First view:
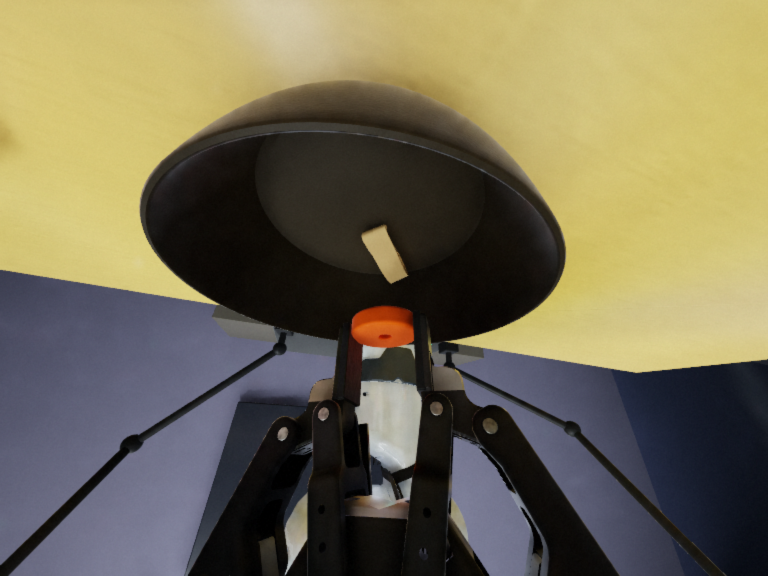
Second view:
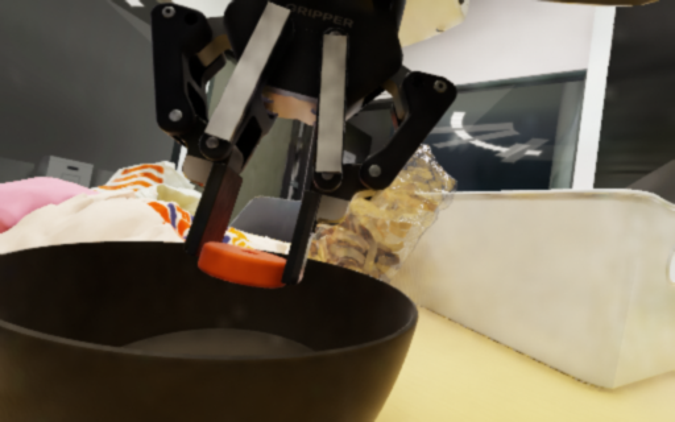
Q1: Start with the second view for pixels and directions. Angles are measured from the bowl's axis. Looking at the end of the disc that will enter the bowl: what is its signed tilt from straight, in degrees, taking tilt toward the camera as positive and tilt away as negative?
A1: 2°

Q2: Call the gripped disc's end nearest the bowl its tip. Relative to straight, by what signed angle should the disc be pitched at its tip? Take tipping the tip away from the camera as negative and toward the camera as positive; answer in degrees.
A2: -2°

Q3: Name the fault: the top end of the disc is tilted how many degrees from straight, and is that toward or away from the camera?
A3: 2 degrees away from the camera

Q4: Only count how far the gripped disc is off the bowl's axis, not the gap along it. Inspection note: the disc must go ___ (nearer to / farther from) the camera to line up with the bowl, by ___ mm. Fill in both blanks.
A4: Farther from, 21 mm

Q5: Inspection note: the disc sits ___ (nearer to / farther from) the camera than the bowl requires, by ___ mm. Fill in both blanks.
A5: Nearer to, 21 mm

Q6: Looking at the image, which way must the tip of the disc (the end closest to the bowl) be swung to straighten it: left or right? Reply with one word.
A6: right

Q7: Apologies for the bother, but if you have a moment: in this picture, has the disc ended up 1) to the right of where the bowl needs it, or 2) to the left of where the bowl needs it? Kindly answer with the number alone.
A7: 1

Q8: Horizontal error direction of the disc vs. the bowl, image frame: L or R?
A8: R
